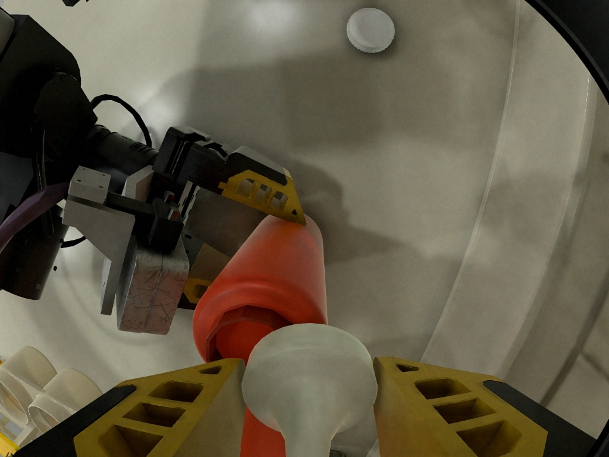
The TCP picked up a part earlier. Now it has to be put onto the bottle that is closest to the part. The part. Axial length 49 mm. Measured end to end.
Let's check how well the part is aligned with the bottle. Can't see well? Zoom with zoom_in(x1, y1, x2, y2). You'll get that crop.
zoom_in(140, 117, 480, 457)
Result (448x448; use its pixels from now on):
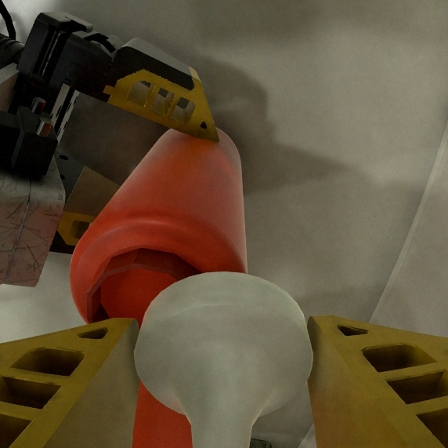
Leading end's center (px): [224, 336]
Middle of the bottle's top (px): [147, 319]
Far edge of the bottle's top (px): [142, 364]
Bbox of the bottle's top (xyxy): [86, 265, 211, 365]
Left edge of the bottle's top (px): [85, 306]
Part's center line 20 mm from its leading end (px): [222, 397]
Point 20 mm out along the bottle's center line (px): [132, 370]
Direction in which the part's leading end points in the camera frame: [0.03, -0.26, 0.97]
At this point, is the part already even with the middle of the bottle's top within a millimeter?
No
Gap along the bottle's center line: 7.4 mm
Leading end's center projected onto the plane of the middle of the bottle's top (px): [224, 318]
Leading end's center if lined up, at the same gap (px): [142, 337]
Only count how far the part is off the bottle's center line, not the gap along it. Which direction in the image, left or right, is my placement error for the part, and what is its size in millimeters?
Right, 19.9 mm
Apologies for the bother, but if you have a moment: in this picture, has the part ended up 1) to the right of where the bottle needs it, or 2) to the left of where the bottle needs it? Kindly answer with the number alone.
1
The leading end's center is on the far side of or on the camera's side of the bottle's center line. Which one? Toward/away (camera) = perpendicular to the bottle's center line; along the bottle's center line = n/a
Camera's side
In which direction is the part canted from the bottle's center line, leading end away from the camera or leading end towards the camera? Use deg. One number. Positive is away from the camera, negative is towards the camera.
-1
